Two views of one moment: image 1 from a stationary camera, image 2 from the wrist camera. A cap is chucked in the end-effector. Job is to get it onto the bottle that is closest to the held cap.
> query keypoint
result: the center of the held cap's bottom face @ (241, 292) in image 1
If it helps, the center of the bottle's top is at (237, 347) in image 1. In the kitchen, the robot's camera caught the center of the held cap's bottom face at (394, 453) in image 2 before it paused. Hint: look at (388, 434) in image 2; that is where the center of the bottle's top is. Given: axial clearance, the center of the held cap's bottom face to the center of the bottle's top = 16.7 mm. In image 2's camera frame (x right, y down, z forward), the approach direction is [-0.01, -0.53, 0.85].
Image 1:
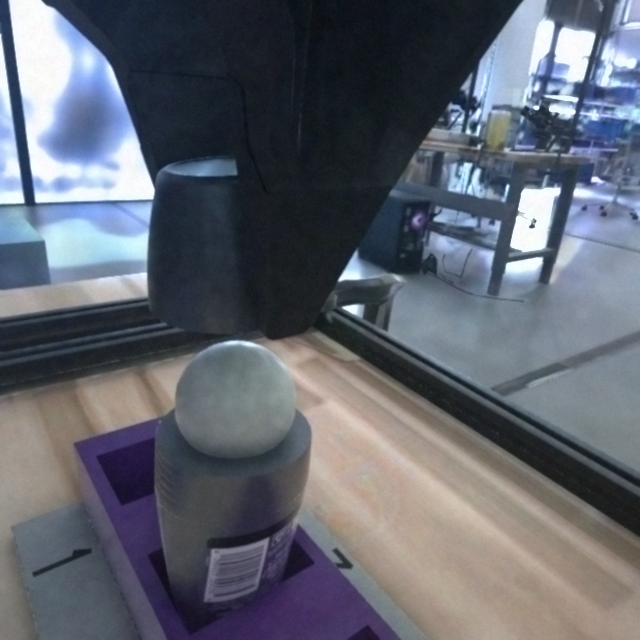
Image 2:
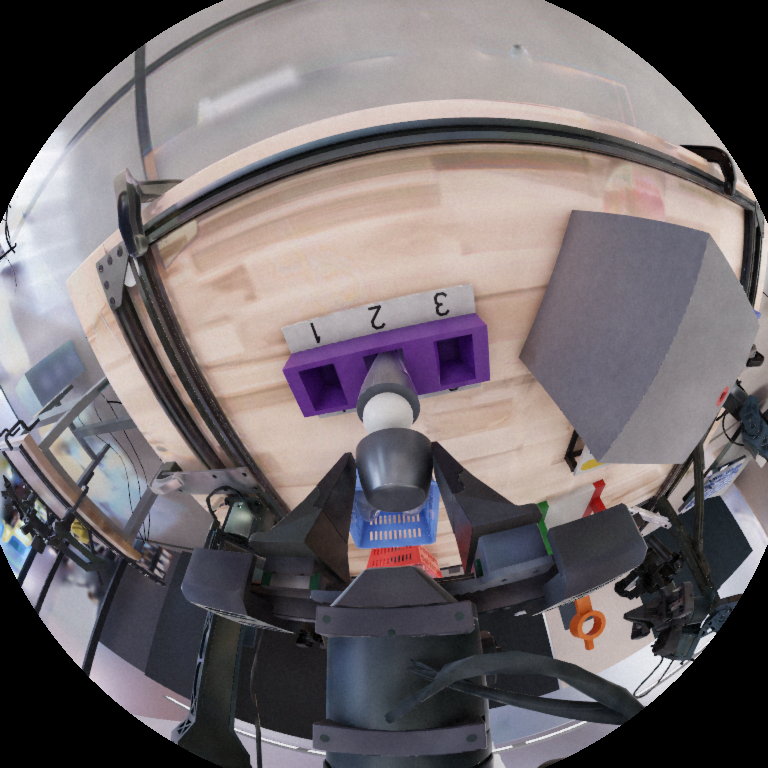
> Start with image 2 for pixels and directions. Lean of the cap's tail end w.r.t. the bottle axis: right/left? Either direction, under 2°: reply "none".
none
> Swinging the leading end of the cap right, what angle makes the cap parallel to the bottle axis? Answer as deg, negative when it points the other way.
0
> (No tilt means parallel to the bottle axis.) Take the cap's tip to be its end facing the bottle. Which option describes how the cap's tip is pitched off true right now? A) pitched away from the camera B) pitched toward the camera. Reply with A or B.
B
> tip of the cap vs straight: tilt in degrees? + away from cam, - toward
-6°
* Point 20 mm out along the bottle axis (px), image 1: (238, 276)
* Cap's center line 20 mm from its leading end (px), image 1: (234, 214)
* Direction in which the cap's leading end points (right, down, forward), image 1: [0.02, 0.90, 0.44]
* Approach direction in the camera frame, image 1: [-0.08, 0.92, 0.39]
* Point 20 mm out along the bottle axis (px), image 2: (389, 457)
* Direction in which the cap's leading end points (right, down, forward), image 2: [-0.03, -0.62, 0.78]
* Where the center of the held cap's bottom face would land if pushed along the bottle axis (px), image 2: (393, 434)
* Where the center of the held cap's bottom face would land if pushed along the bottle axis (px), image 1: (241, 352)
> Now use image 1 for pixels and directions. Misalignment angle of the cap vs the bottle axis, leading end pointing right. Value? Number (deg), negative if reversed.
+6
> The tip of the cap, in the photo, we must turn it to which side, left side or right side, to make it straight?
left
